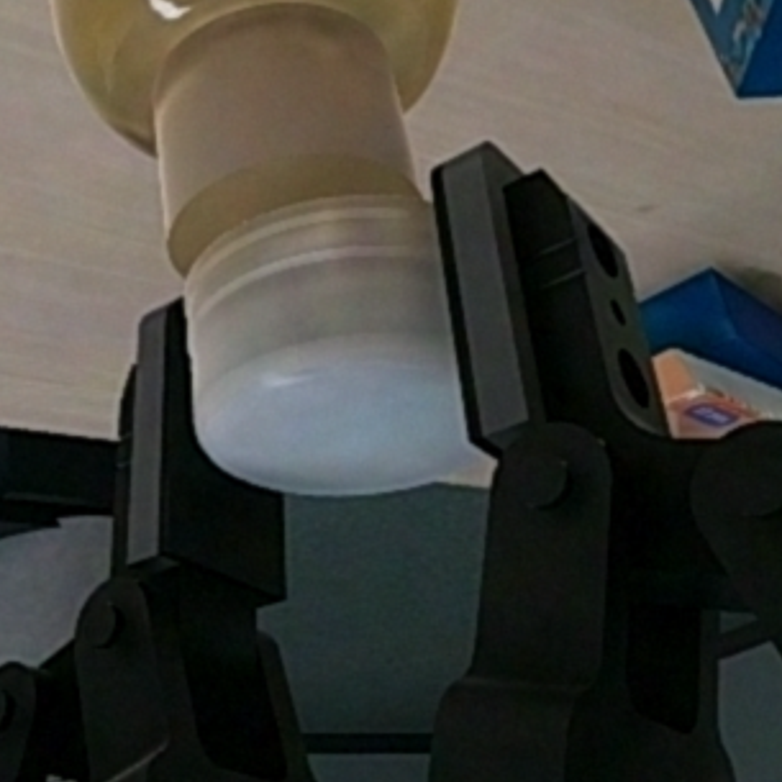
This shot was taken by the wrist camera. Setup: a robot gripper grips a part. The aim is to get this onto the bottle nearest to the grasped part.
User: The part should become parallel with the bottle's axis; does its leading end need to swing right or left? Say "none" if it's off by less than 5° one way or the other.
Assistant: none
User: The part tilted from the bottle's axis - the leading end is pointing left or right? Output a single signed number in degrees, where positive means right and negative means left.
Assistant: 4
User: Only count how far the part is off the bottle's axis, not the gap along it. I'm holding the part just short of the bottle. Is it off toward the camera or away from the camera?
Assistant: It's off toward the camera.
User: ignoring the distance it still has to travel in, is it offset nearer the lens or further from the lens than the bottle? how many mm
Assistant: nearer the lens, 3.3 mm
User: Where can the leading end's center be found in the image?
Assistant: (345, 288)
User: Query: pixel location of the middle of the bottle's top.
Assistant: (297, 235)
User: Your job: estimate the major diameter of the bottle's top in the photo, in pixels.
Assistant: 261 px
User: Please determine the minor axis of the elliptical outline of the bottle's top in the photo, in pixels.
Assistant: 146 px
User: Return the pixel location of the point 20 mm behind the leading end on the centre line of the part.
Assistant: (361, 431)
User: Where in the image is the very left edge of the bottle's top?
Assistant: (168, 259)
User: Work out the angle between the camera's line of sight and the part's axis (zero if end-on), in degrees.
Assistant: 59°
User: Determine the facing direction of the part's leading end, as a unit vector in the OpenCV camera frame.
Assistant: [-0.05, -0.85, 0.53]
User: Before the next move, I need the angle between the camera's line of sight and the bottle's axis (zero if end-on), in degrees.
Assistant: 56°
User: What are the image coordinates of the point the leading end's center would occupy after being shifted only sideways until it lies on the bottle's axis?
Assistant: (309, 307)
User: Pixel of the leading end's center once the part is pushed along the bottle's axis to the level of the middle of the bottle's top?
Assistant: (331, 215)
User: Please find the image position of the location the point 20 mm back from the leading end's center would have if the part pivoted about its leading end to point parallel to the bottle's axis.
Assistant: (372, 430)
